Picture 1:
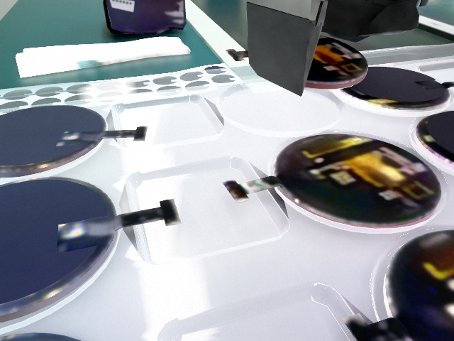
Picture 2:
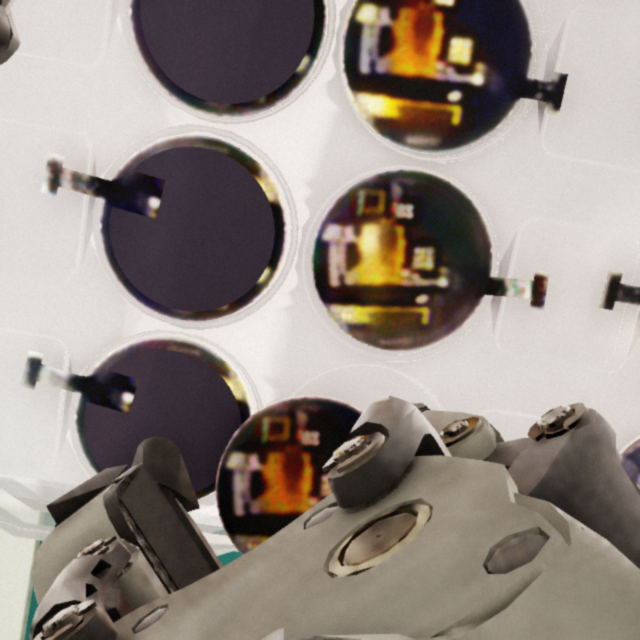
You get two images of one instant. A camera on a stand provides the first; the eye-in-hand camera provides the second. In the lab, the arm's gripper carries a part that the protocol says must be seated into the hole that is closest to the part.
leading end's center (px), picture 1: (307, 61)
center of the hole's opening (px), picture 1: (279, 101)
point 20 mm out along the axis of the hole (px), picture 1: (284, 50)
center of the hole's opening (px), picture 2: (361, 454)
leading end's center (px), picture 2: (309, 487)
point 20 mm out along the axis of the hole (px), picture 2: (369, 486)
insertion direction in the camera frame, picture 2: [-0.04, -0.19, 0.98]
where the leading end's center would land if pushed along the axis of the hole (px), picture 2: (308, 466)
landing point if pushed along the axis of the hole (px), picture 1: (303, 92)

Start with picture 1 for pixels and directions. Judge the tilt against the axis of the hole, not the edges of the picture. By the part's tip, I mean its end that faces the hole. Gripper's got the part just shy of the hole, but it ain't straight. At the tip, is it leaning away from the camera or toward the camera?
Away

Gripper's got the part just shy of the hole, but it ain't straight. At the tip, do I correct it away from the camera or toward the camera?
Toward

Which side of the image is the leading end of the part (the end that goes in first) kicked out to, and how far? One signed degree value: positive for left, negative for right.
6°

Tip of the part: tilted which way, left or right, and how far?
6° to the left

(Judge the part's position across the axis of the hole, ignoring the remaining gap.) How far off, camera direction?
11.0 mm too far from the camera.

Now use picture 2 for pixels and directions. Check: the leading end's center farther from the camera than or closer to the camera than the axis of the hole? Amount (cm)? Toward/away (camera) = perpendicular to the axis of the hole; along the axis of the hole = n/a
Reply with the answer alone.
farther, 0.09 cm

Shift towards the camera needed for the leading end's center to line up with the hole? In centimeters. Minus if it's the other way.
0.09
